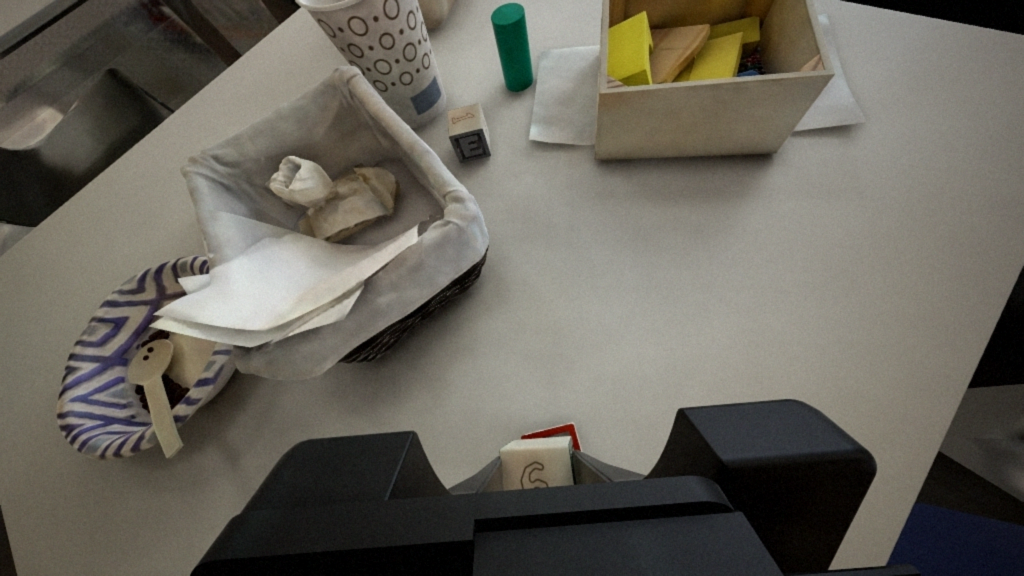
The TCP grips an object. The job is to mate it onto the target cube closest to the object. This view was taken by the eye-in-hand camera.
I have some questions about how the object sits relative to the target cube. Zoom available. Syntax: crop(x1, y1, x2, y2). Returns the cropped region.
crop(460, 400, 630, 570)
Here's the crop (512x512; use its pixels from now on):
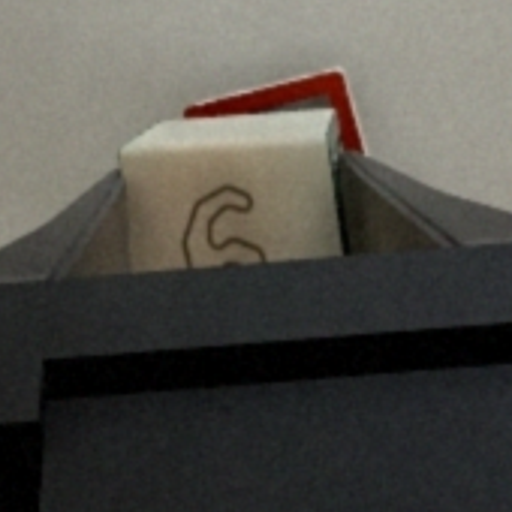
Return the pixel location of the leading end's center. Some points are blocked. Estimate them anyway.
(259,211)
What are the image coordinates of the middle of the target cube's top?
(283,179)
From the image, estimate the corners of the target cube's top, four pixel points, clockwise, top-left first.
(180,108), (341,68), (395,256), (221,296)
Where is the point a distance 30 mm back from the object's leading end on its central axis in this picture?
(233,260)
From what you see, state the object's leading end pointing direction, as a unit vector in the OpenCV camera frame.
[0.21, 0.29, 0.93]
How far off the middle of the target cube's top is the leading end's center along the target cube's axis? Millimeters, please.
Can't tell exactly from nearly end-on: about 0 to 15 mm. A side view would settle it.
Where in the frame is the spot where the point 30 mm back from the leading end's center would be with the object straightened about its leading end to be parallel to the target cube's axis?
(239,243)
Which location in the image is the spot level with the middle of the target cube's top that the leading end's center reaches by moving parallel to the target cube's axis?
(263,204)
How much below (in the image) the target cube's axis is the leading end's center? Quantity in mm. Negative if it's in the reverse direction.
3.9
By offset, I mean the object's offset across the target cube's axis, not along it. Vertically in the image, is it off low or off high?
Low
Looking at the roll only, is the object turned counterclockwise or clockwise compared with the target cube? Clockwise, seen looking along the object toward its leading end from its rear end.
clockwise
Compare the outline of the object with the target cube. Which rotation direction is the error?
Clockwise
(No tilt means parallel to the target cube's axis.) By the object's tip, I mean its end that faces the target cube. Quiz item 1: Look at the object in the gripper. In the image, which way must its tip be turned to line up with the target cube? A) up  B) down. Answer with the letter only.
B
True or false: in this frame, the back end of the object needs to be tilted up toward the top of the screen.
True
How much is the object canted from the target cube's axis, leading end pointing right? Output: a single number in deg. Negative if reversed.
1.7
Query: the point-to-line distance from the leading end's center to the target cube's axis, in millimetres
5.4 mm
